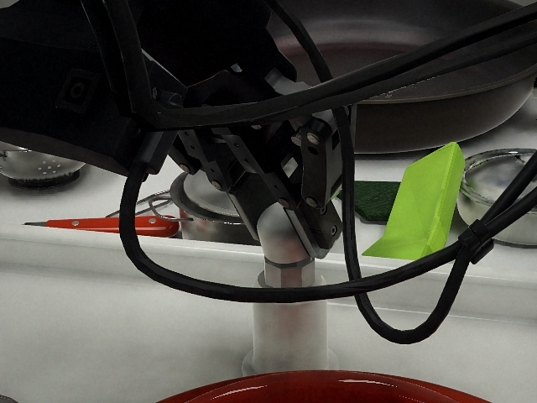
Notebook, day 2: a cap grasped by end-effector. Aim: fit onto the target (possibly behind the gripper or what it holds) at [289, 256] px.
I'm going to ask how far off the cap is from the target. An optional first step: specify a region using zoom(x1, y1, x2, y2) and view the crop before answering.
zoom(230, 190, 340, 300)
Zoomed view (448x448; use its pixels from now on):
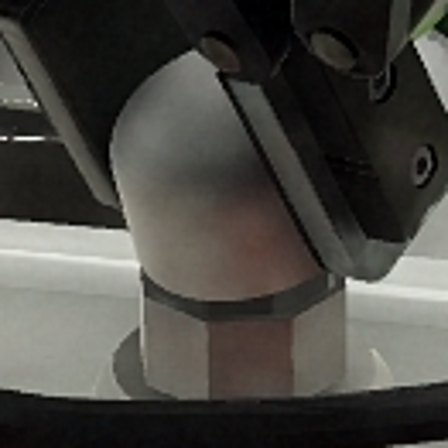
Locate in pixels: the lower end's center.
(261, 209)
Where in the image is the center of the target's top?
(242, 271)
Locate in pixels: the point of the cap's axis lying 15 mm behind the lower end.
(225, 115)
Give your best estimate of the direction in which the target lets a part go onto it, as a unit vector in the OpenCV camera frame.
[0.02, 0.90, 0.44]
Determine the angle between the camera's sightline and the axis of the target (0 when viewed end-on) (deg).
61°
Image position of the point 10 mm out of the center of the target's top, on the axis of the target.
(240, 198)
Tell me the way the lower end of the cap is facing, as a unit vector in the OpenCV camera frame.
[0.30, 0.76, 0.58]
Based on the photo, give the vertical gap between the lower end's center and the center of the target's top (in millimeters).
9.6 mm
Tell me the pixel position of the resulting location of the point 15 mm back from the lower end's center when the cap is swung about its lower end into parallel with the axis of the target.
(259, 97)
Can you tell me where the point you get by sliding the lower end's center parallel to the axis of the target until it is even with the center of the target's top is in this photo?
(262, 279)
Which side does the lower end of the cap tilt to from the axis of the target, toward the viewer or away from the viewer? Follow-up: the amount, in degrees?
Away, 12°
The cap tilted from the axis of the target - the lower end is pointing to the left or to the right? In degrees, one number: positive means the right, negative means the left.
16
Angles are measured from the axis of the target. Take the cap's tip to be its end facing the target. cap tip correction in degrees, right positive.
-16
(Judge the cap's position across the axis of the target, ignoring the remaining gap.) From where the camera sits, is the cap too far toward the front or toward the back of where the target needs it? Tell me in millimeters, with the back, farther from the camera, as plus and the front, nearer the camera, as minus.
-2.0 mm
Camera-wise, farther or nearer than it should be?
Nearer
